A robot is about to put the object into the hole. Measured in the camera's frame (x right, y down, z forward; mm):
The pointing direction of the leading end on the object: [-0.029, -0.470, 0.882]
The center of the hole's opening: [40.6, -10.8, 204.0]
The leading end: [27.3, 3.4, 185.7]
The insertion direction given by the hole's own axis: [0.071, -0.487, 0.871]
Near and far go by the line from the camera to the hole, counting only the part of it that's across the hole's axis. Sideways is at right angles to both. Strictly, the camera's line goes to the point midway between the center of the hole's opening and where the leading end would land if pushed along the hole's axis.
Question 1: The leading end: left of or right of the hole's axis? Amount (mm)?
left, 12 mm

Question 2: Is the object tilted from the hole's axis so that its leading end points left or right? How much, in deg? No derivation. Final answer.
left, 5.8°

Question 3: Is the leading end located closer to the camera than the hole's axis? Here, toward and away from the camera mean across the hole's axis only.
no
